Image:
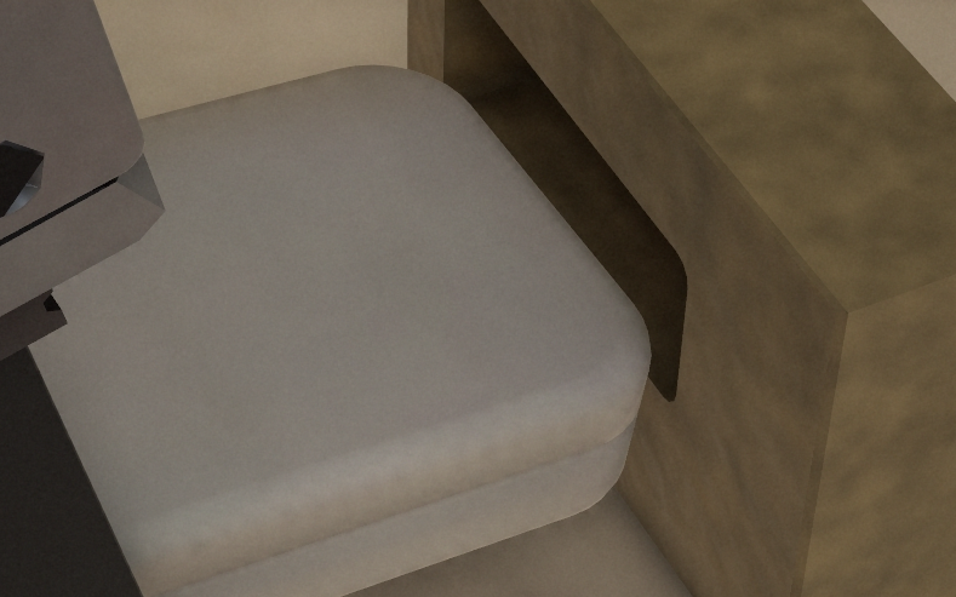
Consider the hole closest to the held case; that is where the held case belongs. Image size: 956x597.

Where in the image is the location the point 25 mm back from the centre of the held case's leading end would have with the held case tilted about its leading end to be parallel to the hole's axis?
(331, 330)
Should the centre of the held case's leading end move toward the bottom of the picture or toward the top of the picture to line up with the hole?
Up
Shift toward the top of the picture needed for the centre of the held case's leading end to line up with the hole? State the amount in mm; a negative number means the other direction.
8
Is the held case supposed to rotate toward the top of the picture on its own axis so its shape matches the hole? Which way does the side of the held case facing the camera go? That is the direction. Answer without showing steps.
Yes
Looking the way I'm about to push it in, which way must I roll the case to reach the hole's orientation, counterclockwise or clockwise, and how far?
Counterclockwise, 2°.
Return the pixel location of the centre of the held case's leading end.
(540, 259)
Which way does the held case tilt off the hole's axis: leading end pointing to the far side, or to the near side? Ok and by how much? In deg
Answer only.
7° to the far side
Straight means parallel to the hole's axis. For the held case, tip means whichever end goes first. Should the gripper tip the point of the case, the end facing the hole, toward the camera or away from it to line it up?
Toward the camera
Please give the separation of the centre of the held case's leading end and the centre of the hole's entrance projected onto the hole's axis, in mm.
12
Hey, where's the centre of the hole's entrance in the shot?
(556, 178)
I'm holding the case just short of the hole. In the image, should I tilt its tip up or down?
Up
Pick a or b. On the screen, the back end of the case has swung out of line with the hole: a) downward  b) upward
b
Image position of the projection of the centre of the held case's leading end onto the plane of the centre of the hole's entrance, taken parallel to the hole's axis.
(633, 227)
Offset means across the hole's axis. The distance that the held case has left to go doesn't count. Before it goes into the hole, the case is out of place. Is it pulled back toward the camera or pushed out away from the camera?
Pulled back
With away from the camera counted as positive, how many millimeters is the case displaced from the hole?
-17 mm
